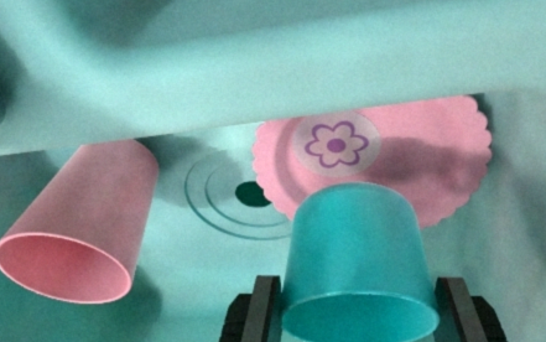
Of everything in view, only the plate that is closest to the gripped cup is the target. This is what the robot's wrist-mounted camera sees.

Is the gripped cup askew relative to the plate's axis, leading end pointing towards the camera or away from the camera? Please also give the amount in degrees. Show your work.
Leading end at (353, 211)
30 mm back along its center line: (356, 288)
If it were straight, that would be at (357, 283)
The difference has a component of 5.6 px away from the camera
At about 1.64 px/mm, that's 5.6 / 1.64 = 3.4 mm
Its tail end leans asin(3.4 / 30) = 7° that way, so its leading end points towards the camera
So: towards, 7 degrees

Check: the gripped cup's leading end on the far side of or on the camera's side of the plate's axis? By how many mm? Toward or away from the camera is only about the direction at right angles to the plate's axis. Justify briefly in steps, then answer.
Leading end at (353, 211), plate at (364, 169)
Gap along the axis ≈ 17.8 mm
Pushed straight in, it lands at (352, 177)
Its miss has a component of 7.0 px away from the camera
Scale that way ≈ 1.82 px/mm
Offset = 7.0 / 1.82 = 3.8 mm
So: far side, 3.8 mm

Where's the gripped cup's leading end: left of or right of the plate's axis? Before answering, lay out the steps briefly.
Leading end at (353, 211), plate at (364, 169)
Gap along the axis ≈ 17.8 mm
Pushed straight in, it lands at (352, 177)
Its miss has a component of 12.6 px left
Scale that way ≈ 2.56 px/mm
Offset = 12.6 / 2.56 = 4.9 mm
So: left

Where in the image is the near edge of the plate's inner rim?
(360, 83)

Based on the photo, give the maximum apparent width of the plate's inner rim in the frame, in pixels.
201 px

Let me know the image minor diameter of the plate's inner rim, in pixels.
145 px

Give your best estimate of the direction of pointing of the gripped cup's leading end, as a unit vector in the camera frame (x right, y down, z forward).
[0.02, -0.79, 0.61]

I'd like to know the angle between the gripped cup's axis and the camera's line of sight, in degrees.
56 degrees

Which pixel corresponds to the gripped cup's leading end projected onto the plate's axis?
(366, 203)
